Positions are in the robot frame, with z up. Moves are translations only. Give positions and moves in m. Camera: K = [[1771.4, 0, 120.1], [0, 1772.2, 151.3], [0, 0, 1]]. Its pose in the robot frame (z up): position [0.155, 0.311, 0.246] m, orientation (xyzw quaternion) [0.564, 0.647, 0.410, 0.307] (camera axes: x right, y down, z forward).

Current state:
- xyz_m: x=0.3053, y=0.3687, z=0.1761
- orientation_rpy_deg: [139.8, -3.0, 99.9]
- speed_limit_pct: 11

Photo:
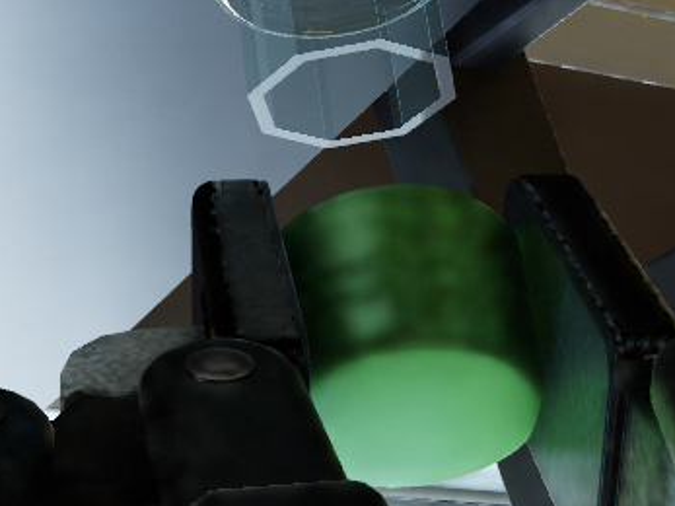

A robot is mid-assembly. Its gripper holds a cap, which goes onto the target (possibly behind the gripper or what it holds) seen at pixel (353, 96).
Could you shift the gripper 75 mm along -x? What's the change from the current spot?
x=-0.0750, y=0.0000, z=0.0000

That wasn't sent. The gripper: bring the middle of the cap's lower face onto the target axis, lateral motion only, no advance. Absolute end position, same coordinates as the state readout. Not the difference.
x=0.2964, y=0.3644, z=0.1761
